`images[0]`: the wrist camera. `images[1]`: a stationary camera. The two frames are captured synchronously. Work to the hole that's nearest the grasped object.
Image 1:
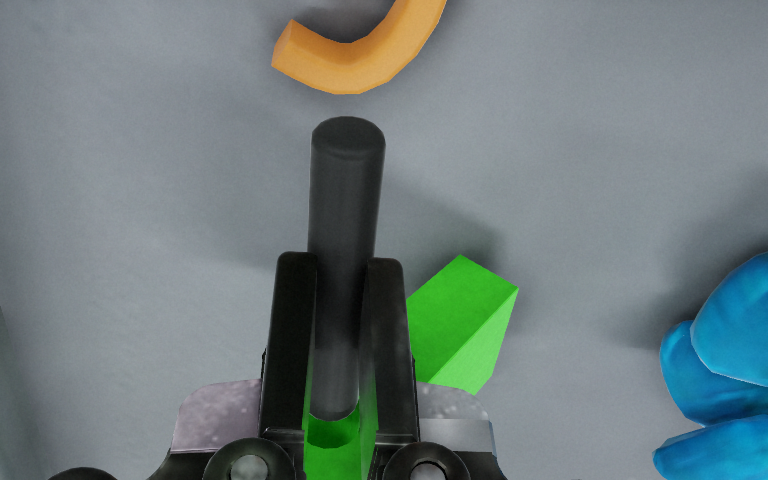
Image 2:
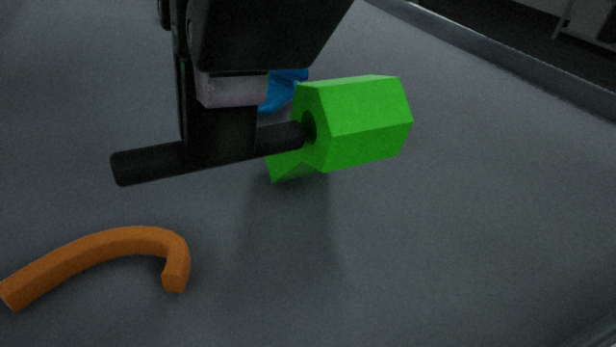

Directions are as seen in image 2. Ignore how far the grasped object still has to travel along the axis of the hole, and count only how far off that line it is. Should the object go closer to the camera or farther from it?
Closer
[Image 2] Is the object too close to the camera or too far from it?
Too far
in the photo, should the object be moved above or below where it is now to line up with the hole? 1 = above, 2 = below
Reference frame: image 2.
1
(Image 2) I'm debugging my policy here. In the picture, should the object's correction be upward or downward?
Upward
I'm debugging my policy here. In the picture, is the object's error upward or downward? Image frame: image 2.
Downward
